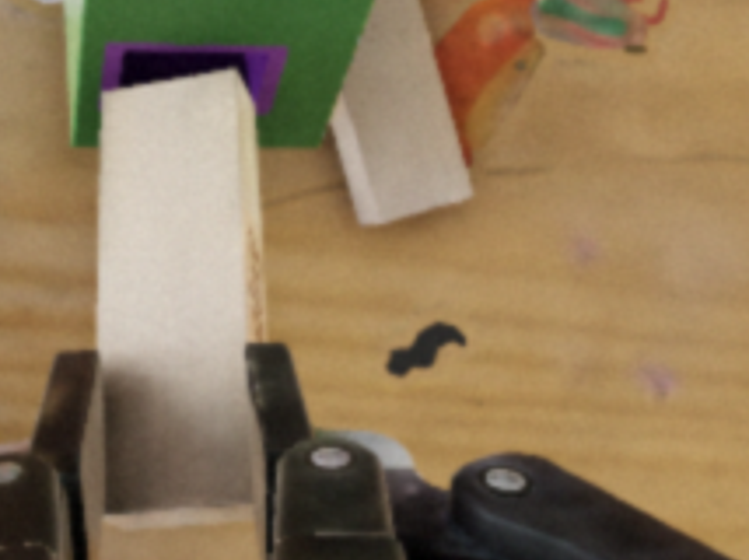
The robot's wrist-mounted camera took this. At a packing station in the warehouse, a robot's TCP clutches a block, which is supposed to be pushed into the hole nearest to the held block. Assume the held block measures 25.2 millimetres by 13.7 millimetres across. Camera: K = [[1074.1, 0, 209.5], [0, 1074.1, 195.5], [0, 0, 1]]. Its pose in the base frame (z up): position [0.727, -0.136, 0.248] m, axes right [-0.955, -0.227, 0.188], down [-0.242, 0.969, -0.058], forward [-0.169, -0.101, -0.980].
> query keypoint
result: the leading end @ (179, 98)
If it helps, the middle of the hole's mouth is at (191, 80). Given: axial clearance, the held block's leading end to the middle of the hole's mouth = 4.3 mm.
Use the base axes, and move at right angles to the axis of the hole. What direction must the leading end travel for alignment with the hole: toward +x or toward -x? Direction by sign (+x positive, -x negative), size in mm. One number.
-2.6
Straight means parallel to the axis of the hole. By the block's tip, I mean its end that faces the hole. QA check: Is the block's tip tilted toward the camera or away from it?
The tip is tilted 9° toward the camera.
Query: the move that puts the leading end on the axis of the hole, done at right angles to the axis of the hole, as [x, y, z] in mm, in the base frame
[-2.6, -0.8, 0.2]
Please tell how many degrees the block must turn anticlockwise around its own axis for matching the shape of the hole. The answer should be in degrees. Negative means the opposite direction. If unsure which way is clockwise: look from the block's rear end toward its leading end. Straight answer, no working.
-25
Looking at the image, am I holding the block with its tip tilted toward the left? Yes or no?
No
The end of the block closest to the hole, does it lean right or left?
It leans right.
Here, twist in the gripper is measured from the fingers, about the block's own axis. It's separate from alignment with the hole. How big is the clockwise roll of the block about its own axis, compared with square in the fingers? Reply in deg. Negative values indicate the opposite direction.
-17
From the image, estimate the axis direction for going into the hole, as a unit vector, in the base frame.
[0.21, -0.82, -0.54]
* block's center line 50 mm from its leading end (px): (183, 363)
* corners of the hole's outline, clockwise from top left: (123, 50), (269, 53), (254, 107), (116, 106)
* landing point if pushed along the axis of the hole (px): (176, 80)
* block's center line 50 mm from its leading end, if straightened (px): (210, 342)
